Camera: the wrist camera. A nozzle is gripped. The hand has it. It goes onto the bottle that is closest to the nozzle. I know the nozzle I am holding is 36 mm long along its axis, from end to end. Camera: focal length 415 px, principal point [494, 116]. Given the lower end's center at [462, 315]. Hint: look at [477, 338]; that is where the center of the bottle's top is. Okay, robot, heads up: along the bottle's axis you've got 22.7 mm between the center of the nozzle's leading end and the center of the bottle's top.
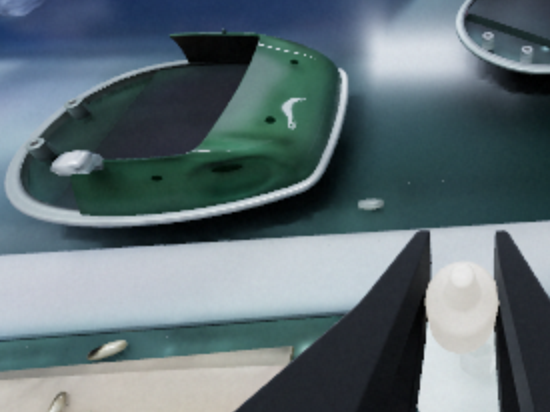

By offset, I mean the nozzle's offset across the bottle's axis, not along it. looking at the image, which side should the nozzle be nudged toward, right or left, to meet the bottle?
right

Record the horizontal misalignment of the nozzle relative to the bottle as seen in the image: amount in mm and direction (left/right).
3.8 mm left

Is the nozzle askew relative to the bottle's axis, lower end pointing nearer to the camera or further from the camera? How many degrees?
further, 7°

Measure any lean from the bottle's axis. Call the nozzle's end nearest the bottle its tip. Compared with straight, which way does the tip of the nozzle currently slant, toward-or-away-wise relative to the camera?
Away from the camera

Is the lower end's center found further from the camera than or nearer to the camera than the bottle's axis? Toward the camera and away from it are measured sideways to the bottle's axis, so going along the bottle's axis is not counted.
nearer

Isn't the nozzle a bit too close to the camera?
Yes

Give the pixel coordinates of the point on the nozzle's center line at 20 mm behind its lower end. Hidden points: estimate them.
[460, 294]

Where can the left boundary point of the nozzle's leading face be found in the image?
[428, 319]

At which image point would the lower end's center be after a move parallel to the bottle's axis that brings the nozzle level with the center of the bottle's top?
[465, 344]
